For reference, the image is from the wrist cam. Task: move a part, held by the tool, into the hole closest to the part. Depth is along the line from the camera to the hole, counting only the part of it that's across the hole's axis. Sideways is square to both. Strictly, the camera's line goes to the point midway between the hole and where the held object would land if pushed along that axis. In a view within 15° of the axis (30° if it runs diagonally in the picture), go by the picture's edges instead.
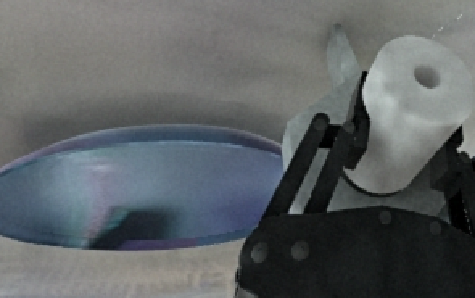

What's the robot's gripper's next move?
It's lined up and straight, so push it straight in.
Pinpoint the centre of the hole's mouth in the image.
(376, 150)
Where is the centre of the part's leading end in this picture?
(378, 150)
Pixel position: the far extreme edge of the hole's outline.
(396, 119)
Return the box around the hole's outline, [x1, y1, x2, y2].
[333, 111, 417, 197]
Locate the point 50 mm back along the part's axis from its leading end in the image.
(416, 92)
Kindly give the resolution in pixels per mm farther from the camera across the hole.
1.9
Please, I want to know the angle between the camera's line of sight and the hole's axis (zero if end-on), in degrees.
30 degrees
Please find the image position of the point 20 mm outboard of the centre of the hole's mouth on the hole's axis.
(389, 130)
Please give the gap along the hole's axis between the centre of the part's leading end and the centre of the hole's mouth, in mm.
1.1 mm
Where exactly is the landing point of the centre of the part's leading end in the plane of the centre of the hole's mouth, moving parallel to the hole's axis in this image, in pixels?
(377, 151)
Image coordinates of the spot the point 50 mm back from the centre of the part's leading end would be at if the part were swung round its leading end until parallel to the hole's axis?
(413, 92)
